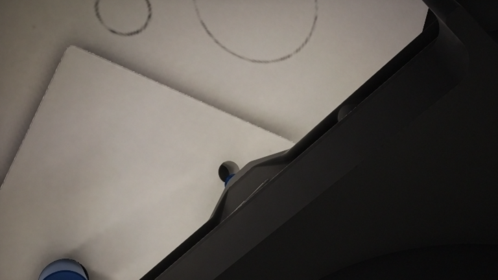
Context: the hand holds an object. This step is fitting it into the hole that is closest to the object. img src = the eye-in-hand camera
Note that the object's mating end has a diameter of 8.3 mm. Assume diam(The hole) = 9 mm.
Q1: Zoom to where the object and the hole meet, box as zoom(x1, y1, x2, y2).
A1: zoom(170, 140, 270, 240)
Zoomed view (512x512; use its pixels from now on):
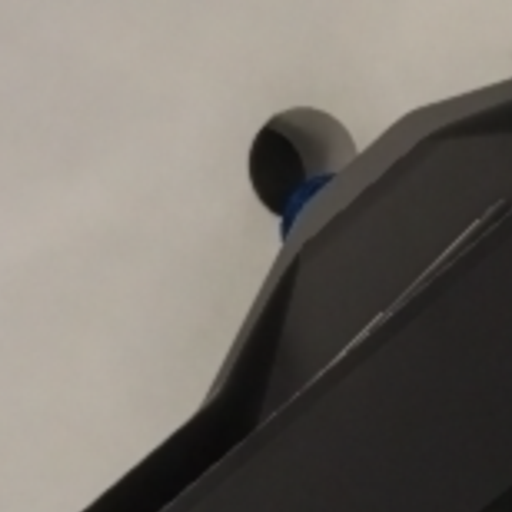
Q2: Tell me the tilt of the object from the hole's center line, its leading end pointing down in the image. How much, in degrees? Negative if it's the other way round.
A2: -7.8
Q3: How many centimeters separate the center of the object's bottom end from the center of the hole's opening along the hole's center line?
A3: 0.68 cm
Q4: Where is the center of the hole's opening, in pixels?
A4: (305, 165)
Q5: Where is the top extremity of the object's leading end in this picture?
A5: (320, 174)
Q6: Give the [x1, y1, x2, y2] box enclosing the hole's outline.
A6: [250, 108, 359, 222]
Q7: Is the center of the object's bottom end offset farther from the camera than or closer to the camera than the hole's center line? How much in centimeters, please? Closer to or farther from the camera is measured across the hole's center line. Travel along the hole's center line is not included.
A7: 0.14 cm closer
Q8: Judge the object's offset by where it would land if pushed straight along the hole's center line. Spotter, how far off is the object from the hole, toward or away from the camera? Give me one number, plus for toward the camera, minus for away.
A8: +1.4 mm
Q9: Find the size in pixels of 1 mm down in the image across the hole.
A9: 12.7
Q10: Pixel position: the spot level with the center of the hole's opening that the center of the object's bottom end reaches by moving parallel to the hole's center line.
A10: (302, 232)
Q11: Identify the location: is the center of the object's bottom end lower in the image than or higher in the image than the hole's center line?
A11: lower
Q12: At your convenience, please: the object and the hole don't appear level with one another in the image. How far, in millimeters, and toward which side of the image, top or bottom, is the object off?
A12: Toward the bottom, 5.1 mm
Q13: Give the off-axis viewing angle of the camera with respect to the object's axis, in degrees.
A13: 17.3
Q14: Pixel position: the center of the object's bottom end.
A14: (330, 227)
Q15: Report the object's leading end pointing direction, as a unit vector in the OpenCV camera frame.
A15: [-0.31, -0.01, 0.95]
